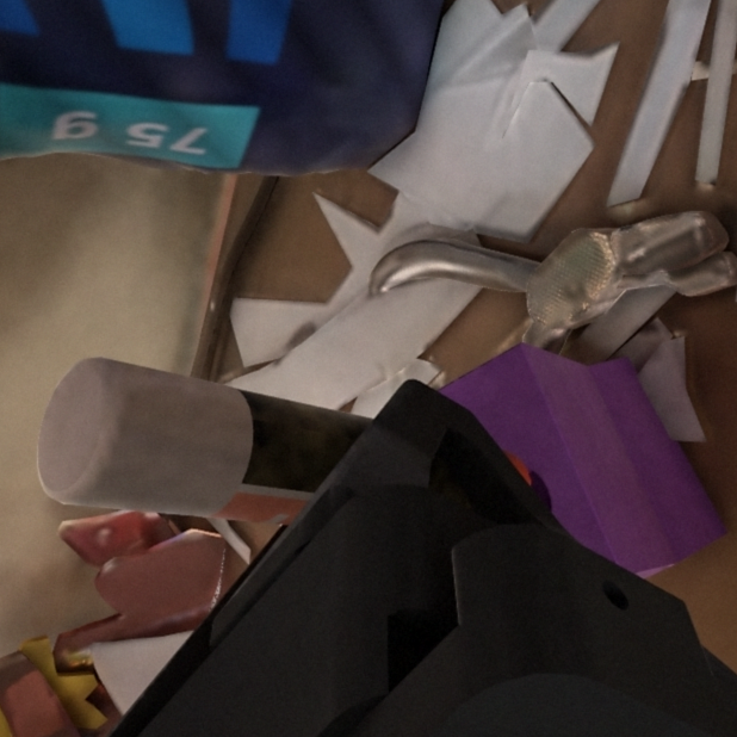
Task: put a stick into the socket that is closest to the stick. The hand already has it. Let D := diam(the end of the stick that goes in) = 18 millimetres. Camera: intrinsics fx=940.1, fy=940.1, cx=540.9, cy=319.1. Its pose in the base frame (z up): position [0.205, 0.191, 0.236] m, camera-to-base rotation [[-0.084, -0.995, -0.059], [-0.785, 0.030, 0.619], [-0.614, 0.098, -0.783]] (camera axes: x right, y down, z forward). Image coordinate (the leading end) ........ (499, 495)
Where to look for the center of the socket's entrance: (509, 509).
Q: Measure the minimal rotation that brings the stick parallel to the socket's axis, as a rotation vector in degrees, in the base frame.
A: [14, -4, -5]
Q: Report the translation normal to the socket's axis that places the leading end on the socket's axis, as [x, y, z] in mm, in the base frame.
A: [-2.7, 4.0, 1.9]
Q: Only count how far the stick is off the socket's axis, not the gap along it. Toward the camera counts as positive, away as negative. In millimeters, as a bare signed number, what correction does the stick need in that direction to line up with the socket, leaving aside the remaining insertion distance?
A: -4.4
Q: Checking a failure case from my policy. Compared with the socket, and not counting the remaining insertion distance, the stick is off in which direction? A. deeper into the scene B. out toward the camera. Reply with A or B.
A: B
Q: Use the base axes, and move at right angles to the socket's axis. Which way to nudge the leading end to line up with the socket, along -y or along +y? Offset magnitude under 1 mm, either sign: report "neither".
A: +y
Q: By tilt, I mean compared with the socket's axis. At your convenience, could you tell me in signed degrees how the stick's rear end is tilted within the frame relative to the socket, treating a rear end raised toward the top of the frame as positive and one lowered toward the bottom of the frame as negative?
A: +6°
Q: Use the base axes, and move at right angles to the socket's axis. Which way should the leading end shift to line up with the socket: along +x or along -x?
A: -x
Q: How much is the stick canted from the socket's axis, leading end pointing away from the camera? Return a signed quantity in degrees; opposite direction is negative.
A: -15
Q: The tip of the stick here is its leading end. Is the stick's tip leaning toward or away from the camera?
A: It's leaning toward the camera.
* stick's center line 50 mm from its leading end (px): (282, 461)
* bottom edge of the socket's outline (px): (509, 556)
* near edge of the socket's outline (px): (551, 508)
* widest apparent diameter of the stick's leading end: 91 px
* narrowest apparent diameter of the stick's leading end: 68 px
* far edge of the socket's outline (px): (467, 509)
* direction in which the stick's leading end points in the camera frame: [0.61, 0.24, 0.76]
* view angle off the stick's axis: 41 degrees
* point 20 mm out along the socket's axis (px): (463, 510)
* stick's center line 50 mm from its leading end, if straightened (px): (346, 493)
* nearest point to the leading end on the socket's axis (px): (478, 509)
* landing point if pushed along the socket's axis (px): (528, 495)
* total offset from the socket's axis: 5.2 mm
